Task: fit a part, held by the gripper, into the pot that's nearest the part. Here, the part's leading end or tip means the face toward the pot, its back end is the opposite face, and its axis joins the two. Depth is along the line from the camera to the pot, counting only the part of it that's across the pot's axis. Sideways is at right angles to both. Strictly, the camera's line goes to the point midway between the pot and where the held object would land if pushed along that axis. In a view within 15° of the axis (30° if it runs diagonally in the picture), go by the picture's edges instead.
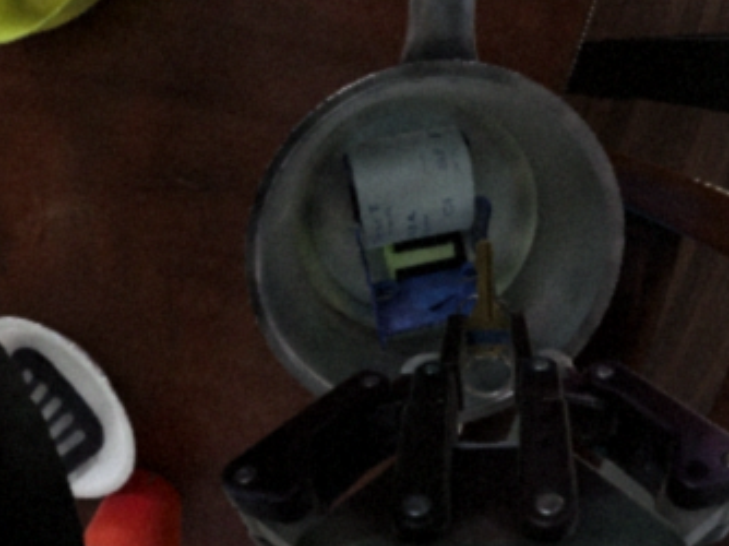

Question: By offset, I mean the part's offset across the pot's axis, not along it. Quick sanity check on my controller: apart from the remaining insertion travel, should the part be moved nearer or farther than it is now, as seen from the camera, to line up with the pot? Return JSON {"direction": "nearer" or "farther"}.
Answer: {"direction": "nearer"}
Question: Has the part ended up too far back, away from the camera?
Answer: Yes
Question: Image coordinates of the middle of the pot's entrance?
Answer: [449, 269]
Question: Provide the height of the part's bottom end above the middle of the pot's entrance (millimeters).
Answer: 7 mm
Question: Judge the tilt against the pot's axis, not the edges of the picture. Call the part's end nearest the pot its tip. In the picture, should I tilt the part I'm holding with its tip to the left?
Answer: Yes
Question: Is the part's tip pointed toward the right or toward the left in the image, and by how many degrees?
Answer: Toward the right, 15°
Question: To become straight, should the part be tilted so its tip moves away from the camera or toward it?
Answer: It should be tilted so its tip moves toward the camera.
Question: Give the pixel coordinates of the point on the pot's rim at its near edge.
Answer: [349, 95]
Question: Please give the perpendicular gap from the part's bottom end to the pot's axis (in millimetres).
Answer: 35 mm
